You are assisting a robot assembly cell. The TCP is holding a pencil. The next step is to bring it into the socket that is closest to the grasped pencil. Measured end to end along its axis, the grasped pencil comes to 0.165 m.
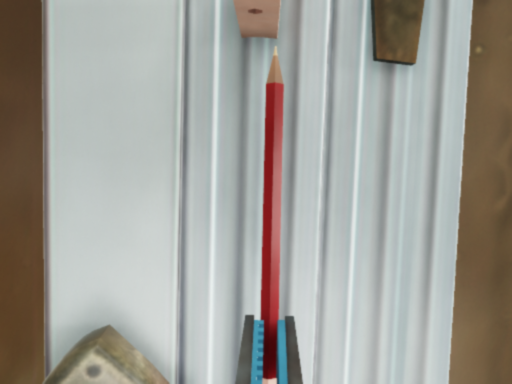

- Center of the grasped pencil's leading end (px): [275, 46]
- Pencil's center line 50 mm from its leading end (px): [272, 169]
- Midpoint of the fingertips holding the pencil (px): [269, 333]
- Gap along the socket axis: 13.6 mm
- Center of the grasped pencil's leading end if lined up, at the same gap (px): [254, 45]
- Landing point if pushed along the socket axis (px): [276, 11]
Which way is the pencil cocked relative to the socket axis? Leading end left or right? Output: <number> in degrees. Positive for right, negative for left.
-1
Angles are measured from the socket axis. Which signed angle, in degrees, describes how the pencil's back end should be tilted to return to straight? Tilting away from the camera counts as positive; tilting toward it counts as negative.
+7°
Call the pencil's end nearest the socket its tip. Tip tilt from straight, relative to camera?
7° away from the camera.
